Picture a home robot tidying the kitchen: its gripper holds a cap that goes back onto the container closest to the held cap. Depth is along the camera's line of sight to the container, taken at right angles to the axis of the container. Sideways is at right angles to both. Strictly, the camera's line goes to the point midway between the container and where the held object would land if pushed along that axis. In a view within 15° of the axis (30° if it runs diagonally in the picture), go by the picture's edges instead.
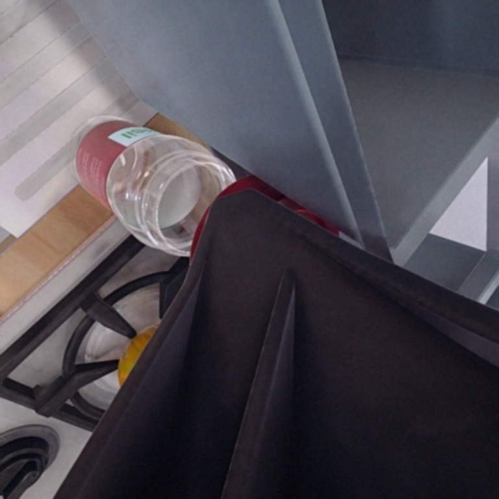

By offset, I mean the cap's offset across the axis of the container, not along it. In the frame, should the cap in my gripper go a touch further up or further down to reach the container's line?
up

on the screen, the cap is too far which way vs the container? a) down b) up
a

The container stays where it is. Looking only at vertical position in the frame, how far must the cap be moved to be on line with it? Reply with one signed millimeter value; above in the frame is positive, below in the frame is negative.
+1 mm

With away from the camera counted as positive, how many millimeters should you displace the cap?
-2 mm

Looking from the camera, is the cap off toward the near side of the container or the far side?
Far side
